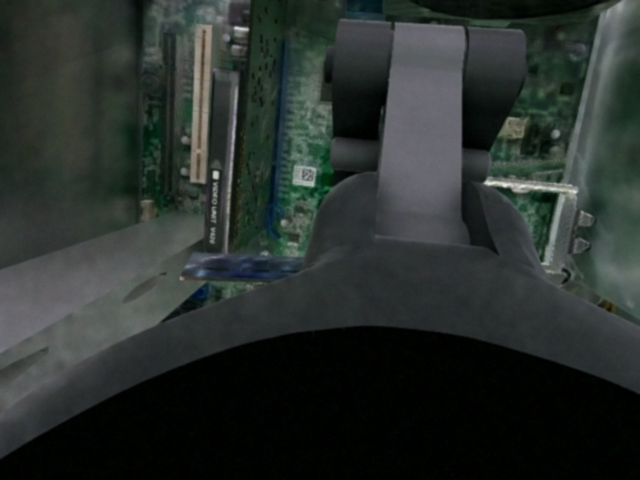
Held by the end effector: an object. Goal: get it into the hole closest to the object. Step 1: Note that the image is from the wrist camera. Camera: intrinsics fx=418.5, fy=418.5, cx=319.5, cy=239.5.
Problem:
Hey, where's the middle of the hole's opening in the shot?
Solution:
(146, 286)
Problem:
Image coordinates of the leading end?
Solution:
(187, 264)
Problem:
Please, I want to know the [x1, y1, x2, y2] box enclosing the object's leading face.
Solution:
[180, 252, 192, 280]
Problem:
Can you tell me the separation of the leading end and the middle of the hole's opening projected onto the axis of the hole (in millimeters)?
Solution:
13.1 mm
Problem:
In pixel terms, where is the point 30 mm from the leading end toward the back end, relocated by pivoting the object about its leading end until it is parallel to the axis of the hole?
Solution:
(269, 275)
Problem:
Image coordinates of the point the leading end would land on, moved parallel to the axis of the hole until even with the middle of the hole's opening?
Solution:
(151, 260)
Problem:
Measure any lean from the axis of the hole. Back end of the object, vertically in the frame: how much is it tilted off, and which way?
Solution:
6°, up
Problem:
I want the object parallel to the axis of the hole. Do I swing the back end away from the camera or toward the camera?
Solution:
Toward
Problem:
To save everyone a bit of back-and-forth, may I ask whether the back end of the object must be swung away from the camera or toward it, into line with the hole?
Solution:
Toward
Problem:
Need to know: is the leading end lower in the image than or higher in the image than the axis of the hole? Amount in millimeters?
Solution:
Higher, 9.3 mm
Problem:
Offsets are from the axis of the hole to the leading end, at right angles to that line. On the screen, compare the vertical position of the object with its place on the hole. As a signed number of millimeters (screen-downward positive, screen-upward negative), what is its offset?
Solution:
-9.3 mm
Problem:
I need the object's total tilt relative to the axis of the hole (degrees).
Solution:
14°
